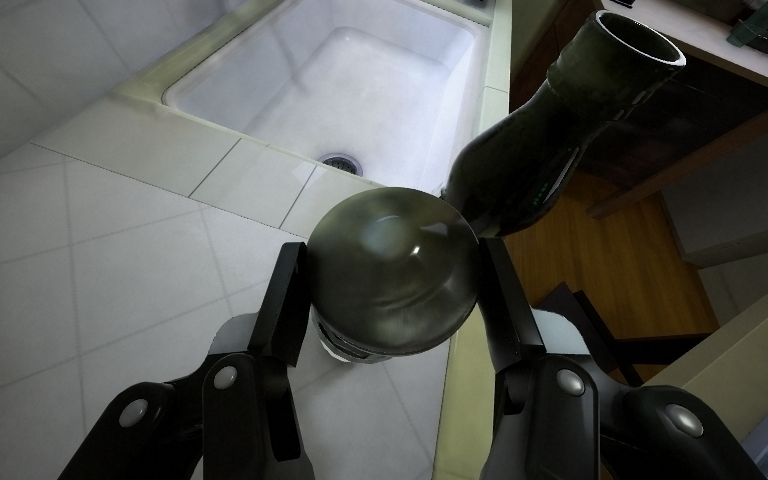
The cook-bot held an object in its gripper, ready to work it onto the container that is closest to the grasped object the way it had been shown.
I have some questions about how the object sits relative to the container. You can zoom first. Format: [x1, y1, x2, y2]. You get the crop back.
[270, 180, 510, 420]
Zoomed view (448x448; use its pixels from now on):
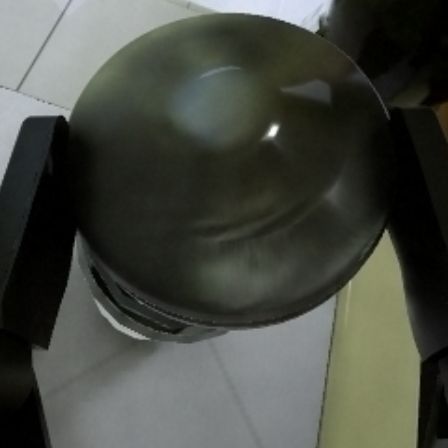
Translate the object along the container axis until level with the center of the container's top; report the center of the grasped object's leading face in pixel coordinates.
(201, 202)
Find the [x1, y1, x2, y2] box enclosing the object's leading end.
[76, 45, 386, 329]
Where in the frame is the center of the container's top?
(192, 210)
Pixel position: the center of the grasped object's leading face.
(228, 161)
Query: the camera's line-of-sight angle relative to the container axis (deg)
16°
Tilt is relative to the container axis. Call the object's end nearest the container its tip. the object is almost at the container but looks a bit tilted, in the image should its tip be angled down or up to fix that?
its tip should be angled up.
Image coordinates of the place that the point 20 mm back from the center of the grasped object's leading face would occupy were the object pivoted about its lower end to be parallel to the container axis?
(252, 123)
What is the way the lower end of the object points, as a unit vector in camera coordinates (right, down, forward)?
[0.05, 0.54, 0.84]
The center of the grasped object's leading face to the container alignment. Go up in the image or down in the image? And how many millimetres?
Down, 2.6 mm
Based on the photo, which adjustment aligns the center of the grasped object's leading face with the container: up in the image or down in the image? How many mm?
Down, 2.6 mm
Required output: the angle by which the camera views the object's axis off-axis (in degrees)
26°
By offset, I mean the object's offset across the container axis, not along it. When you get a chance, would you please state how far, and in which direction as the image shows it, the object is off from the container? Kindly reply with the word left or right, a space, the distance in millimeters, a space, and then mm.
right 2.4 mm
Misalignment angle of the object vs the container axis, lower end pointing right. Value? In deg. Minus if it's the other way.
+14
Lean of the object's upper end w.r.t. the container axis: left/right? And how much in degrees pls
Left, 14°
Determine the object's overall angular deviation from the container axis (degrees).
15°
